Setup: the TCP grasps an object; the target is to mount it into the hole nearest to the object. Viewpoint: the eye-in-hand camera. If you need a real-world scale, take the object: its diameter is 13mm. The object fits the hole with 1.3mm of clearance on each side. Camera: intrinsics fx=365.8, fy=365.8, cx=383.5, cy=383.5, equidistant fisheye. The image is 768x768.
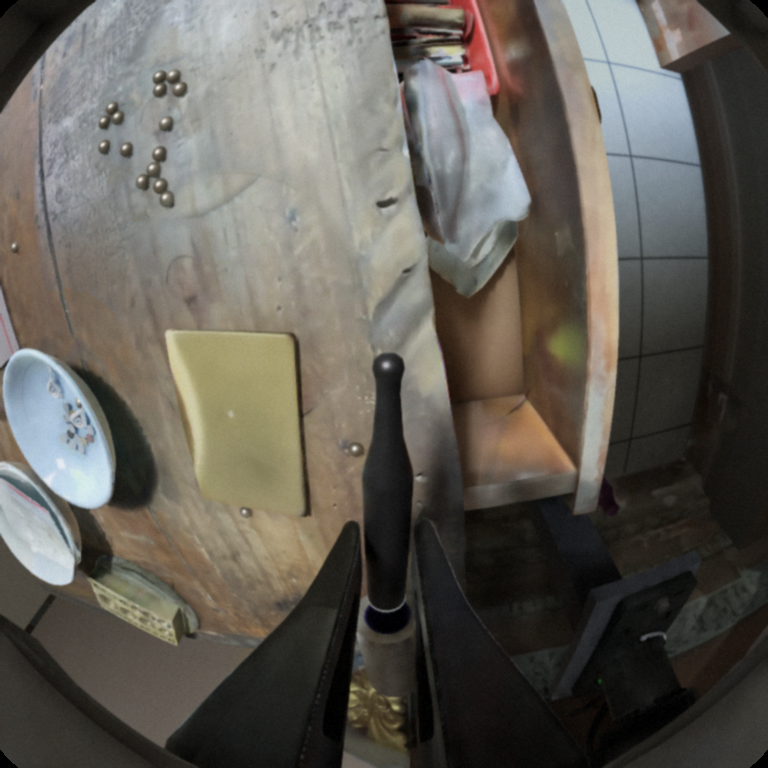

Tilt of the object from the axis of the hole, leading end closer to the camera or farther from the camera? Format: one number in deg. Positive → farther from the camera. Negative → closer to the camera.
3

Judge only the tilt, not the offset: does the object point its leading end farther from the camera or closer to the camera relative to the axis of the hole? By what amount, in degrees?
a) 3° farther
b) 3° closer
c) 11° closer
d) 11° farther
a

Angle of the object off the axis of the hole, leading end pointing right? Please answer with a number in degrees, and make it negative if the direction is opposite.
-4

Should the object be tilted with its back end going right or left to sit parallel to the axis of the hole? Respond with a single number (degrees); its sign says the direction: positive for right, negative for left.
-4

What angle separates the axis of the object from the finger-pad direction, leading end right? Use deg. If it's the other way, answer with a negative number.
0

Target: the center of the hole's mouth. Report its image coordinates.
(387, 615)

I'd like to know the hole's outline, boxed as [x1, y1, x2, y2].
[366, 598, 408, 632]

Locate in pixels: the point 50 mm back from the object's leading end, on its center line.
(387, 498)

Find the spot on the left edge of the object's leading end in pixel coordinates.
(368, 601)

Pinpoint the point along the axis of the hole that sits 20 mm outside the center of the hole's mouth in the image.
(384, 584)

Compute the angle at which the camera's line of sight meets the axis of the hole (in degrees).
32°

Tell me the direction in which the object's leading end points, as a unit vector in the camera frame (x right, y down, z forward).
[0.00, 0.91, 0.42]
